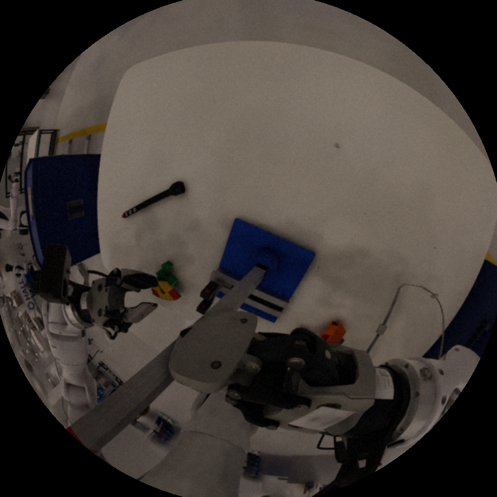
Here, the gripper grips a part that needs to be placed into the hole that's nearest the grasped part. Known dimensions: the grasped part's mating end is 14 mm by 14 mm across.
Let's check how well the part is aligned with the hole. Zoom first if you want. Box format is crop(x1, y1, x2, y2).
crop(200, 230, 300, 330)
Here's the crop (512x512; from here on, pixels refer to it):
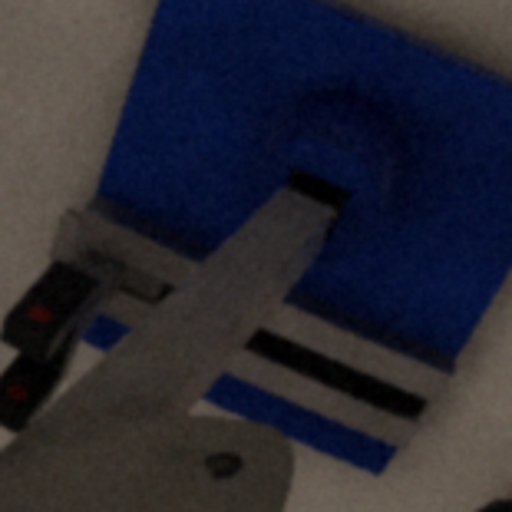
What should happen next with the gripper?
Swing the part's rear end 9 deg to the right, pivoting on its leading end. Roll it 5 deg clockwise, as seen from its rear end. Then push it straight in.
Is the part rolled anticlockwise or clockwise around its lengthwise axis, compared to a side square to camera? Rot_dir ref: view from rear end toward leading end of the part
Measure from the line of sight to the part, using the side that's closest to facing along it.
Anticlockwise
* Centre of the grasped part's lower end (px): [301, 220]
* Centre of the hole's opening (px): [310, 204]
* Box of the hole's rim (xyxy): [272, 168, 348, 240]
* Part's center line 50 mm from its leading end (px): [215, 314]
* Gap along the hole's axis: 9.7 mm
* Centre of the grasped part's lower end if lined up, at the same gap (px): [302, 221]
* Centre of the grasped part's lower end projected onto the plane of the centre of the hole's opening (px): [308, 203]
